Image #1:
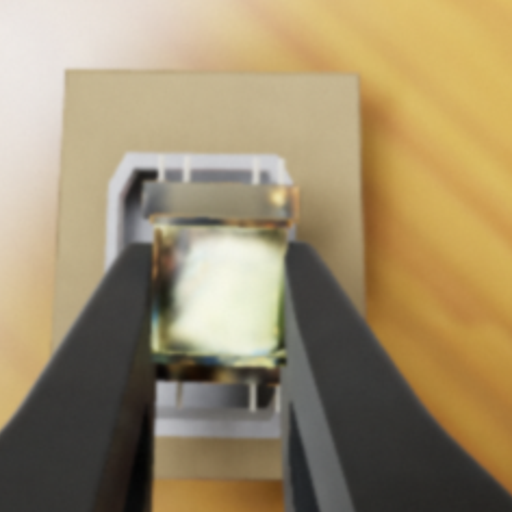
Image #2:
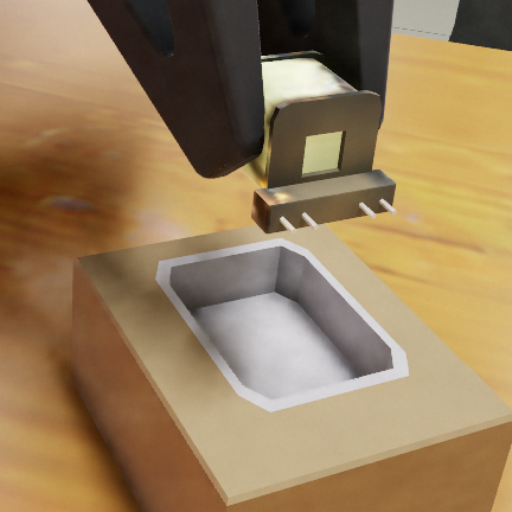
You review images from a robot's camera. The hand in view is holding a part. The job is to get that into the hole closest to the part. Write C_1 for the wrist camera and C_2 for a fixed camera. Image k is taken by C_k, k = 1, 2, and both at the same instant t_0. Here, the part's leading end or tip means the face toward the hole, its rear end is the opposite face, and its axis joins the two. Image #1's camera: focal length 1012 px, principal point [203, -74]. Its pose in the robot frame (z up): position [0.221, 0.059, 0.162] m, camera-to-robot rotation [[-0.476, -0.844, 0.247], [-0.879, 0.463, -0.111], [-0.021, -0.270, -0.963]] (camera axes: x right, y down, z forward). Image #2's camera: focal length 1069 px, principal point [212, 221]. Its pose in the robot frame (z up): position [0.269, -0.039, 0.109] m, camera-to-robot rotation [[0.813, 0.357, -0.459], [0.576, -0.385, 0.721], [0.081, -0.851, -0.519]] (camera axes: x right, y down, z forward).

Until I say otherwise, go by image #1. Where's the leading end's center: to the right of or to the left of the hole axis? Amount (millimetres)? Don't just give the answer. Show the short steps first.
Leading end at [218, 277], hole at [199, 290]
Gap along the axis ≈ 22.7 mm
Pushed straight in, it lands at [220, 266]
Its miss has a component of 20.1 px to the right
Scale that way ≈ 7.7 px/mm
Offset = 20.1 / 7.7 = 2.6 mm
Answer: Right, 2.6 mm

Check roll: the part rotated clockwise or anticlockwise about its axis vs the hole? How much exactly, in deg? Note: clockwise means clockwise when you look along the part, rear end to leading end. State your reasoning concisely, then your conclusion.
Across its leading end, its midline runs from [140, 275] to [297, 280]
Matched to the hole, that would run from [140, 276] to [297, 279]
So it's rolled about 1° clockwise
Answer: Clockwise, 1°

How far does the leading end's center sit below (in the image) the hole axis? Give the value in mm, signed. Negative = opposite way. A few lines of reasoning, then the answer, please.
Leading end at [218, 277], hole at [199, 290]
Gap along the axis ≈ 22.7 mm
Pushed straight in, it lands at [220, 266]
Its miss has a component of 23.7 px toward the top of the picture
Scale that way ≈ 8.13 px/mm
Offset = 23.7 / 8.13 = 2.9 mm
Answer: -2.9

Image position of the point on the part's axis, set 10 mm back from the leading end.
[219, 286]

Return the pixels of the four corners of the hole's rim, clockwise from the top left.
[119, 167], [284, 169], [286, 421], [110, 418]

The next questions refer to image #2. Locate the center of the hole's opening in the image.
[276, 314]

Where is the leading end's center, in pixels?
[290, 183]

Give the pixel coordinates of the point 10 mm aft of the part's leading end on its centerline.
[298, 109]

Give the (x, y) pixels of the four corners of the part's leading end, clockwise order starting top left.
[185, 147], [300, 130], [406, 223], [277, 248]

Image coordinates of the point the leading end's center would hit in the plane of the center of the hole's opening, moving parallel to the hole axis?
[269, 331]
